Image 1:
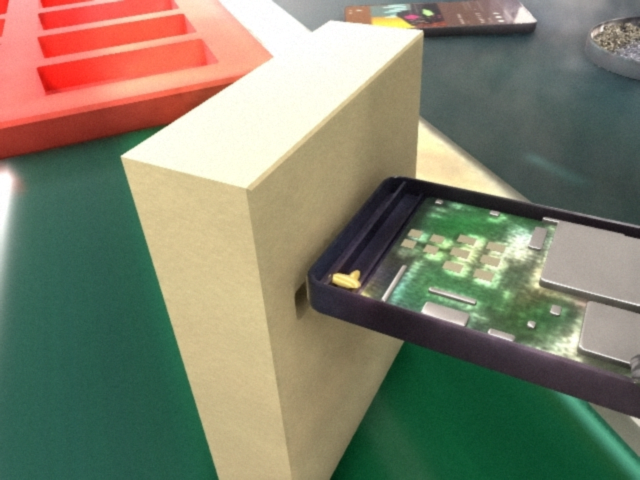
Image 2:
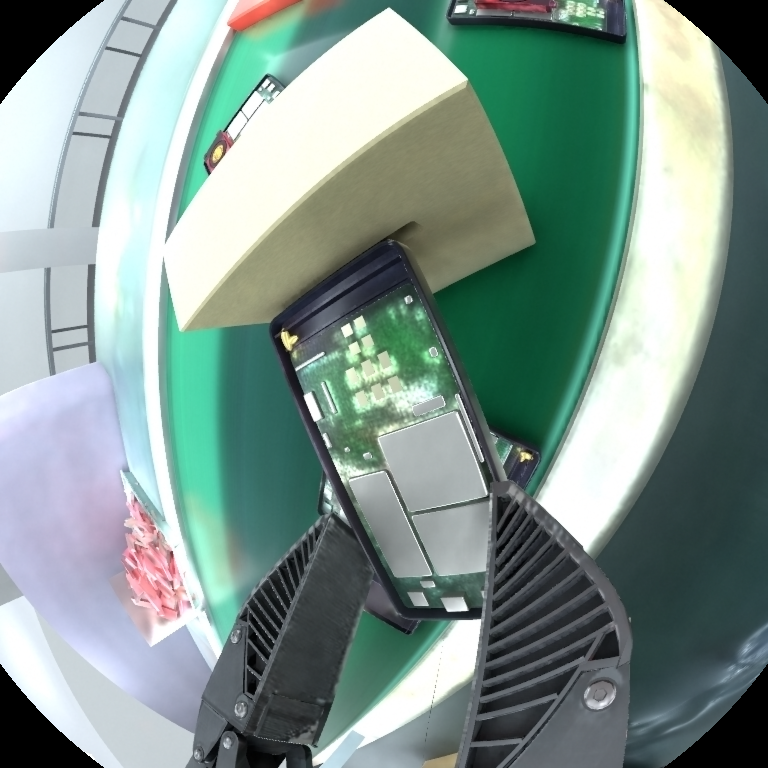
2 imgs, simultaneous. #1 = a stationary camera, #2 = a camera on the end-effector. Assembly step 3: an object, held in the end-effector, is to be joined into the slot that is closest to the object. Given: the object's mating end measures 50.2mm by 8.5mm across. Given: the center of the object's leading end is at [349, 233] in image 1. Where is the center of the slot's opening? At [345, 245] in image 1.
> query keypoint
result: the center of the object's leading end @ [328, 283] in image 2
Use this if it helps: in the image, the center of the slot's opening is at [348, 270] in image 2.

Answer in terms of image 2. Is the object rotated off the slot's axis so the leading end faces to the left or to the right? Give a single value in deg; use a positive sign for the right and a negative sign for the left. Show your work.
Leading end at [328, 283]
50 mm back along its center line: [399, 450]
If it were straight, that would be at [397, 450]
The difference has a component of 2.1 px to the right
At about 3.7 px/mm, that's 2.1 / 3.7 = 0.6 mm
Its tail end leans asin(0.6 / 50) = 1° that way, so its leading end points to the left
Answer: -1

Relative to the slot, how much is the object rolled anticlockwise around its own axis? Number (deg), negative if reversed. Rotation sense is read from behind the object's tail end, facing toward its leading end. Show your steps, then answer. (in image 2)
Across its leading end, its midline runs from [276, 321] to [397, 238]
Matched to the slot, that would run from [278, 321] to [395, 237]
So it's rolled about 2° clockwise
Answer: -2

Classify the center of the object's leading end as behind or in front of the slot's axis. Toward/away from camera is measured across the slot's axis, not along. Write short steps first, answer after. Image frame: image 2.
Image 2: leading end at [328, 283], slot at [348, 270]
Image 1: leading end at [349, 233], slot at [345, 245]
Let g be the gap along the axis, d the offset away from image 2's camera, and s the offset to the right in image 2
s ≈ -6.8 mm
In image 2 it looks 1.2 mm out along the axis: 0.93 g + 0.36 d + 0.01 s = 1.2
In image 1 it looks -3.1 mm across the axis (down is positive): 0.99 d - 0.16 s = -3.1
Solving: g = 3.0 mm, d = -4.2 mm
Answer: In front

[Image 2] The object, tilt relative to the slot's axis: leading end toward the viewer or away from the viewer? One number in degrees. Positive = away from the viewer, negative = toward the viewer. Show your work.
Leading end at [328, 283]
50 mm back along its center line: [399, 450]
If it were straight, that would be at [397, 450]
The difference has a component of 0.2 px toward the viewer
At about 0.73 px/mm, that's 0.2 / 0.73 = 0.3 mm
Its tail end leans asin(0.3 / 50) = 0° that way
Answer: 0

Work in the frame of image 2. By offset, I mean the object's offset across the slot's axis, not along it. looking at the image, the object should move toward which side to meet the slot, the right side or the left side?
the right side

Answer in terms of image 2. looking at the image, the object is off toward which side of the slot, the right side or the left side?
the left side
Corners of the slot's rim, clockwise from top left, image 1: [384, 181], [384, 208], [297, 323], [294, 294]
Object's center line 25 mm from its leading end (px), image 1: [450, 259]
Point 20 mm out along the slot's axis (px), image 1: [419, 266]
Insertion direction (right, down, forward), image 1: [-0.88, -0.25, 0.40]
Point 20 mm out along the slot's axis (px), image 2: [374, 331]
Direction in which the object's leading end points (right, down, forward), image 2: [-0.39, -0.92, 0.01]
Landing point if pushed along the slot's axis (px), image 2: [324, 274]
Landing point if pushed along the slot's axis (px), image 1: [338, 230]

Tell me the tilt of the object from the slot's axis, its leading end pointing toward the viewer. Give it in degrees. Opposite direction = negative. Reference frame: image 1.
1

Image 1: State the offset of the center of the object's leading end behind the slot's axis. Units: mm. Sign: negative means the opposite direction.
-7.3

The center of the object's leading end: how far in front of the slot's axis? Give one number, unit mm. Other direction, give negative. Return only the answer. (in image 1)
7.3
